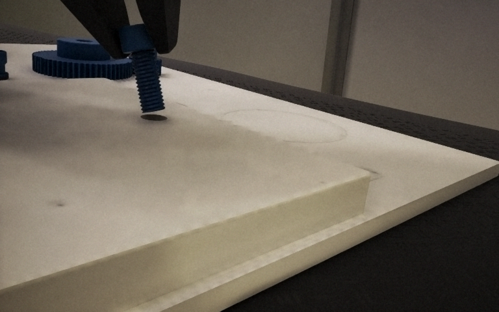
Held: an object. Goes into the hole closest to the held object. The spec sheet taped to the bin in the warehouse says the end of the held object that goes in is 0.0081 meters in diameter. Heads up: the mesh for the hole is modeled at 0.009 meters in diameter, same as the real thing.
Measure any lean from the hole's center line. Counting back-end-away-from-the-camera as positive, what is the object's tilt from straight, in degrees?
9 degrees
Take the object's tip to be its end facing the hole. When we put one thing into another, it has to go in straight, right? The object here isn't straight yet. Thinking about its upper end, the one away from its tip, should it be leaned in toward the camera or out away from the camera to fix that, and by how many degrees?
In toward the camera, 9 degrees.
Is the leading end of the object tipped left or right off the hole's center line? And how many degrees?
Right, 14 deg
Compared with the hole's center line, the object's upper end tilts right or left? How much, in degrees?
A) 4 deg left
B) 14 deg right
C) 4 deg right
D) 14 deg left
D
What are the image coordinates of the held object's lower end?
(153, 110)
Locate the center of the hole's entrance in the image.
(154, 117)
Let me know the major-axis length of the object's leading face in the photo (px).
24 px
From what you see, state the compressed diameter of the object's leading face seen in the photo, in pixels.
1 px
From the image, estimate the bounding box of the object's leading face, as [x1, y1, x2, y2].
[141, 108, 165, 112]
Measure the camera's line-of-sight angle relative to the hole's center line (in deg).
76 deg
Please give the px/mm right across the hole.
2.9
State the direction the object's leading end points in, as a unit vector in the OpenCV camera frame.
[0.15, 0.97, 0.18]
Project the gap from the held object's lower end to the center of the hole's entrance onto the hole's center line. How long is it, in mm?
3.3 mm
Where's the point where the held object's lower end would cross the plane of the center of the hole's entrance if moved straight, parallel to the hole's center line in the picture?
(153, 120)
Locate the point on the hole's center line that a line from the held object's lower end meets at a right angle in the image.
(154, 107)
